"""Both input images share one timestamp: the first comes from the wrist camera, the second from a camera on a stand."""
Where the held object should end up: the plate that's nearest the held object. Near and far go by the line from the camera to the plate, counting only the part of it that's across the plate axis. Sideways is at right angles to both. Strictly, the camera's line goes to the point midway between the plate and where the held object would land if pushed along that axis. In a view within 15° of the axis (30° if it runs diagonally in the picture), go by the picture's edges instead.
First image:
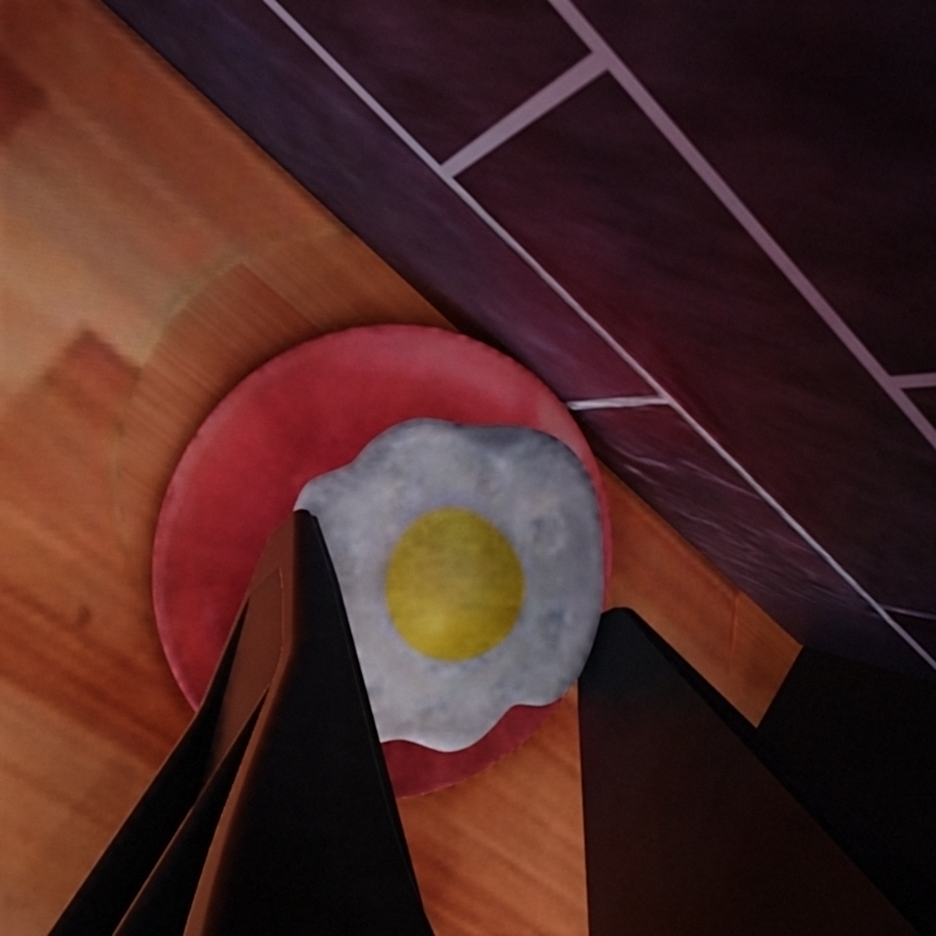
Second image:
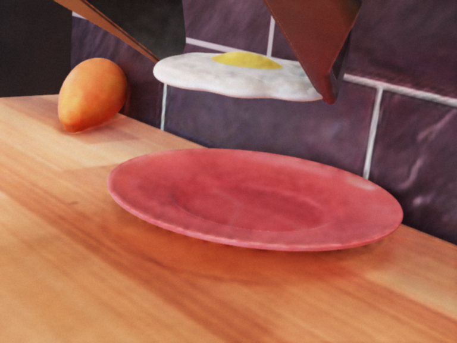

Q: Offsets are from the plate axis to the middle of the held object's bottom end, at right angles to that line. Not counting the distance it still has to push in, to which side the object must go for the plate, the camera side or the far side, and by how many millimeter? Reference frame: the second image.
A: To the camera side, 3.8 mm.
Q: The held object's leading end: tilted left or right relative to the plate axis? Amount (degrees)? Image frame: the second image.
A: 0 deg
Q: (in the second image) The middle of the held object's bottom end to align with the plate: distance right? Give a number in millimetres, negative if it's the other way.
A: 7.5
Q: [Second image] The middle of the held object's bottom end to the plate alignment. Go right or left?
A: Right
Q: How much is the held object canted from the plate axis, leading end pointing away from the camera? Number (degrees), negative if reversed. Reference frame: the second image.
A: 1
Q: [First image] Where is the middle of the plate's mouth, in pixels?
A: (412, 567)
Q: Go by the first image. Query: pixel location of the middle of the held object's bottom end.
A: (442, 579)
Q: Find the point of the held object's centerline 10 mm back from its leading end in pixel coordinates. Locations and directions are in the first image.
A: (468, 590)
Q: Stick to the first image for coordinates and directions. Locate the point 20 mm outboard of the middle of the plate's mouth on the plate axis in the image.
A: (452, 581)
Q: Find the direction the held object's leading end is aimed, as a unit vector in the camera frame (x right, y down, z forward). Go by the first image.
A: [-0.41, -0.05, 0.91]
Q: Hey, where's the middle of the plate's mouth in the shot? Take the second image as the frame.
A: (257, 190)
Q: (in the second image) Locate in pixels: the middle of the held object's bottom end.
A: (245, 83)
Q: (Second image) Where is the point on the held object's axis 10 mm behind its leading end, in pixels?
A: (248, 52)
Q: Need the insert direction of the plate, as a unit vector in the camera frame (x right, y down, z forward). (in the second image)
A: [-0.10, 0.95, 0.29]
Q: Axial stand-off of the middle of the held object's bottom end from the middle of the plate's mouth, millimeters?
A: 34.1 mm
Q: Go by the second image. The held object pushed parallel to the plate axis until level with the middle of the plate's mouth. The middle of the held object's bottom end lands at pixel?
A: (235, 184)
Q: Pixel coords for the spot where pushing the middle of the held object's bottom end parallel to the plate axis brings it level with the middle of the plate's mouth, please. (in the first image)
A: (375, 554)
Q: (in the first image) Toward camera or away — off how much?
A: 8.4 mm toward the camera.
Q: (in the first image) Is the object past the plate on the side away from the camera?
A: No
